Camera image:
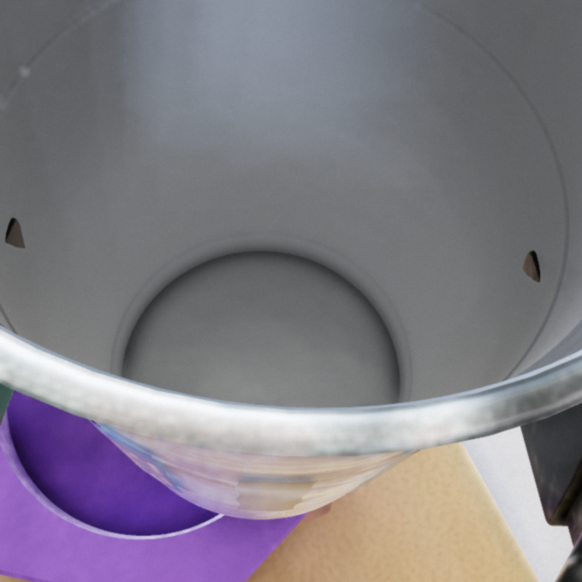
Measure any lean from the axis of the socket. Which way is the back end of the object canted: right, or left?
It's canted left.
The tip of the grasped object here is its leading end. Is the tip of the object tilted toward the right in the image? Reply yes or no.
yes
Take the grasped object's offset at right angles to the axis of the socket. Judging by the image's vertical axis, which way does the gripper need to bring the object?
Down
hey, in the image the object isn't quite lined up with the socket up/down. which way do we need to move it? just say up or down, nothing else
down
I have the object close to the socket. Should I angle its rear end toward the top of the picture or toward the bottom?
Bottom
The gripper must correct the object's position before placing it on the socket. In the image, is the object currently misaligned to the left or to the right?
To the right
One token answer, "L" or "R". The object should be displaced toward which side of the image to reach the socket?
L
